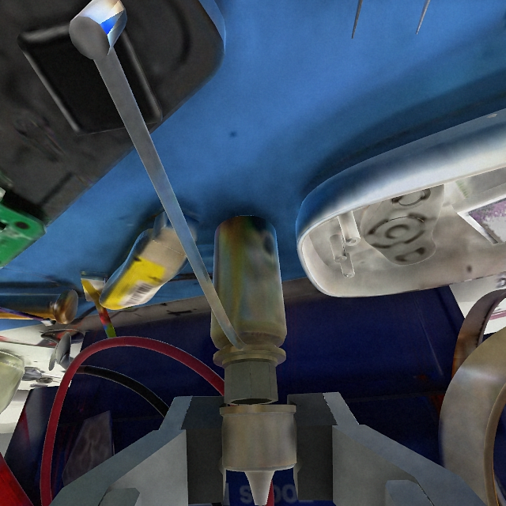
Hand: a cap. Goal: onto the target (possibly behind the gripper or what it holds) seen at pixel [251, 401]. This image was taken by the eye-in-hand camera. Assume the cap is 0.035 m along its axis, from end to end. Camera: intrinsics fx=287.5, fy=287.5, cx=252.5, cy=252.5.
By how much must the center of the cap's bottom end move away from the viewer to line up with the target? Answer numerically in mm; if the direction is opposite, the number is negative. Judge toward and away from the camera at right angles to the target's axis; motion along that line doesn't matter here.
-1.9
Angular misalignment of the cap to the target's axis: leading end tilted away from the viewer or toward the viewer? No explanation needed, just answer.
Toward
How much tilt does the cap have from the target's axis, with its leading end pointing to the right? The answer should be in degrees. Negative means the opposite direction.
1
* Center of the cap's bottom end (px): [257, 407]
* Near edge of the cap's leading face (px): [257, 404]
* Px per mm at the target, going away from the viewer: 0.6
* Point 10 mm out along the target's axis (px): [252, 448]
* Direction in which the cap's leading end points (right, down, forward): [-0.03, -0.86, 0.52]
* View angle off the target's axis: 83°
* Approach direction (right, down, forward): [-0.04, -0.82, 0.57]
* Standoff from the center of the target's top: 1.1 mm
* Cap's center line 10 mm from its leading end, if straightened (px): [259, 454]
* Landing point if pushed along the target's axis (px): [257, 402]
